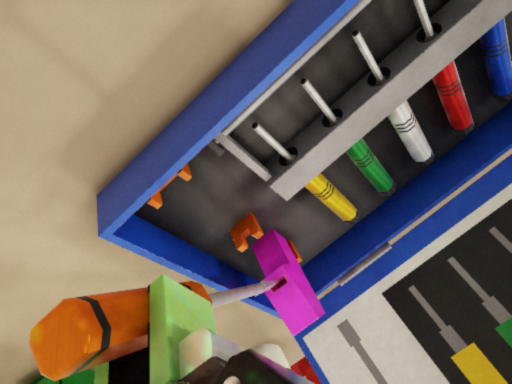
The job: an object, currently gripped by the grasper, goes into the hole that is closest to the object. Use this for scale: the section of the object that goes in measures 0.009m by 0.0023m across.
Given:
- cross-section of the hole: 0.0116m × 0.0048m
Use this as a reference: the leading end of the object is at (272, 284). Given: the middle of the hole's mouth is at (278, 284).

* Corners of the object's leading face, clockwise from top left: (266, 287), (277, 279), (279, 282), (268, 290)
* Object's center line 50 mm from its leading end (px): (241, 292)
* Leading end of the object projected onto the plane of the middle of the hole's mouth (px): (274, 284)
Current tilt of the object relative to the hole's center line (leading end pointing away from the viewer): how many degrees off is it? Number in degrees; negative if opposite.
1
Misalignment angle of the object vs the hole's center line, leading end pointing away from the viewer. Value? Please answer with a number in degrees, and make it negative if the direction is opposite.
1
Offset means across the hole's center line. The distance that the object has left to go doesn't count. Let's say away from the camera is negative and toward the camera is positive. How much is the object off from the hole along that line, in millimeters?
-3 mm
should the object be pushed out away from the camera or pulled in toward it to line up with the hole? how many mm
pulled in toward the camera, 3 mm
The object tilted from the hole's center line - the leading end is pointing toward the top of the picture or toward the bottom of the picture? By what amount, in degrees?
0°
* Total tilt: 1°
